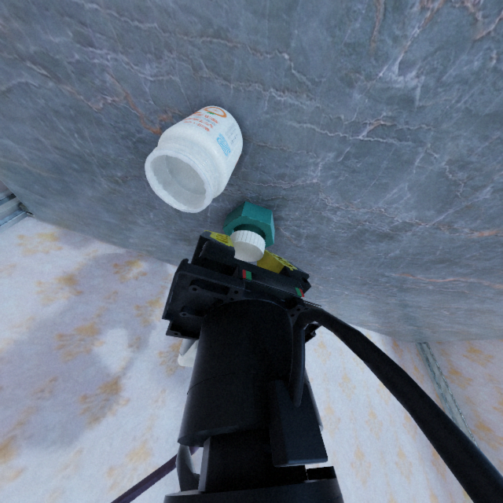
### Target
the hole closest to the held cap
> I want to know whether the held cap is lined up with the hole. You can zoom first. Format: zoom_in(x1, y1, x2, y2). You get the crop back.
zoom_in(210, 180, 310, 280)
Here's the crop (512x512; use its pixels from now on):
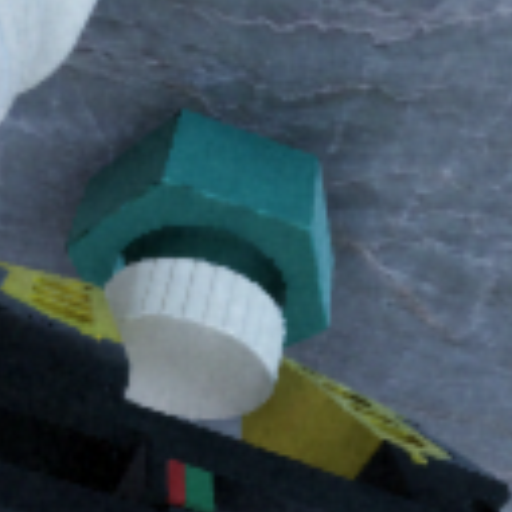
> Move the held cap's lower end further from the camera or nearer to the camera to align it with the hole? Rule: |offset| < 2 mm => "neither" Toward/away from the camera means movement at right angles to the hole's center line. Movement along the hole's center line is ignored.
further
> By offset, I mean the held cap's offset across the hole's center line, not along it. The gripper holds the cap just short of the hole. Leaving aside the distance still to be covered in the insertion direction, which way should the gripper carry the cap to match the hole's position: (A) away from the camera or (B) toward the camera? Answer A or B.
A
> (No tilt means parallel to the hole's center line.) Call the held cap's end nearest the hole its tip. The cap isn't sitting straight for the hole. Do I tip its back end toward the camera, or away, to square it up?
Toward
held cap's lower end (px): [193, 318]
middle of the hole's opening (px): [199, 290]
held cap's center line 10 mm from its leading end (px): [184, 355]
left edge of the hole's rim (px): [114, 272]
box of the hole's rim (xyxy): [114, 225, 285, 345]
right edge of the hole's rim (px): [284, 308]
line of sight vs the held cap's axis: 55°
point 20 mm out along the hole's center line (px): [186, 353]
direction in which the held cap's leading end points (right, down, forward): [0.18, -0.83, 0.53]
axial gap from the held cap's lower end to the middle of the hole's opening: 15.1 mm
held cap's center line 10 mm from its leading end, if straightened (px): [186, 352]
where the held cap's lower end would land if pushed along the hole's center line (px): [202, 271]
